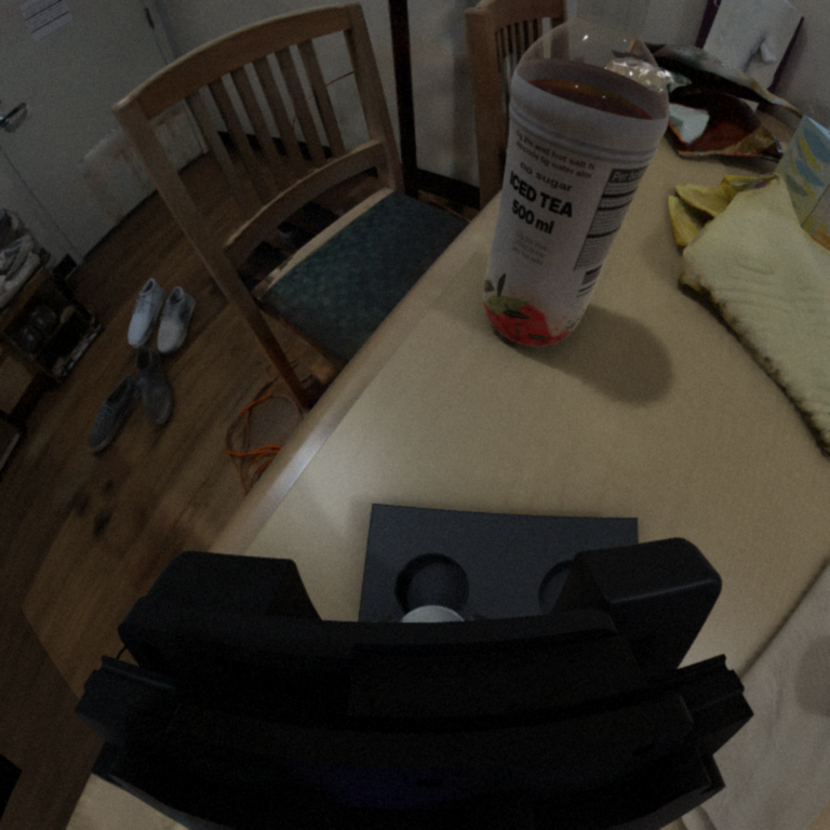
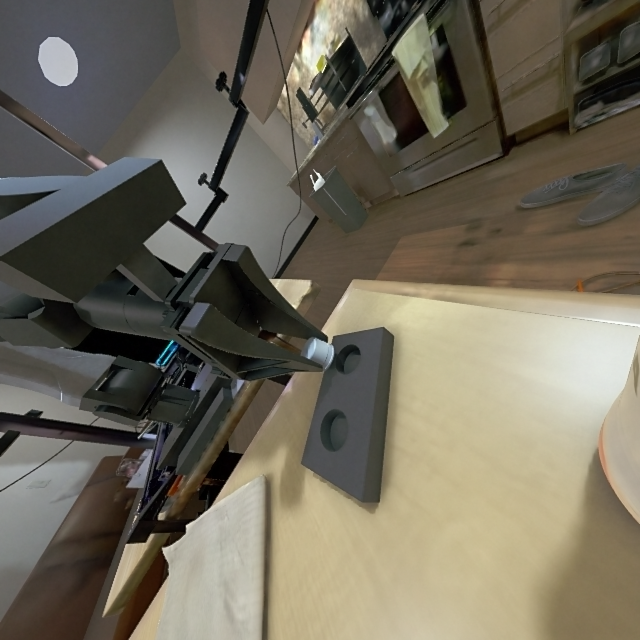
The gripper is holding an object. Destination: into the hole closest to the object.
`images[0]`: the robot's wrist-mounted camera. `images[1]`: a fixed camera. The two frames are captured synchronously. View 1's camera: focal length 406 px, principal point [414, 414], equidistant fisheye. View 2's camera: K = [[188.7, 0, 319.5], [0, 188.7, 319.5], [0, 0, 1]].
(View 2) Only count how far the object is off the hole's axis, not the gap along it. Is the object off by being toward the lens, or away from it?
Away from the lens, 19.3 mm.

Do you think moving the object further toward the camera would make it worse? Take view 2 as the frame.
No

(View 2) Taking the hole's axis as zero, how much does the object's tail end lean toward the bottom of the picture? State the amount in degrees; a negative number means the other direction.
5

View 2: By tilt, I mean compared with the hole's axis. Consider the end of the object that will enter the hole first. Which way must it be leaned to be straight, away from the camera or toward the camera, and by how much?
Away from the camera, 9°

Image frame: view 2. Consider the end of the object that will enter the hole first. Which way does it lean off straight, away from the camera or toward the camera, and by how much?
Toward the camera, 9°
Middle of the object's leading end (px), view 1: [432, 640]
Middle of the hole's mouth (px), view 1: [432, 589]
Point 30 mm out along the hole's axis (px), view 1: [431, 590]
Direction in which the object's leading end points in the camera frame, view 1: [0.04, 0.23, 0.97]
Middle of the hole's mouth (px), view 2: [347, 358]
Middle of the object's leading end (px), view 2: [325, 357]
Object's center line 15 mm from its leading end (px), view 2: [313, 352]
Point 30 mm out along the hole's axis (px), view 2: [327, 346]
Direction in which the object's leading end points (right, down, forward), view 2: [0.82, 0.42, 0.37]
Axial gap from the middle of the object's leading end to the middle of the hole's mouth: 10.8 mm
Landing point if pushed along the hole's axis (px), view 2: [332, 361]
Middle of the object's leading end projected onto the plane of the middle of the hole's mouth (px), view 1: [432, 637]
